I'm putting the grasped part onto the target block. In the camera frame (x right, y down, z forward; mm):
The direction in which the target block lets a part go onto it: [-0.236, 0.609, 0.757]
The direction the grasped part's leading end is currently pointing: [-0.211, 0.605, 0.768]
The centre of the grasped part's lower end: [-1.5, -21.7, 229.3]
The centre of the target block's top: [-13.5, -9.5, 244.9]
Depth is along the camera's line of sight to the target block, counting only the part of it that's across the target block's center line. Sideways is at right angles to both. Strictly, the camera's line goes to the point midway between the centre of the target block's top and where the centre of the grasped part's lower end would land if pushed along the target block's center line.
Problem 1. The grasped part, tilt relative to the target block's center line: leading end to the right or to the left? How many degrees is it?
1 degree right
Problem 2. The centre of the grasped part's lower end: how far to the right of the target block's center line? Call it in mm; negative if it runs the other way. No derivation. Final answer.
7
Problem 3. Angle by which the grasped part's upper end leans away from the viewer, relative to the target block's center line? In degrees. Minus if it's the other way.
-1
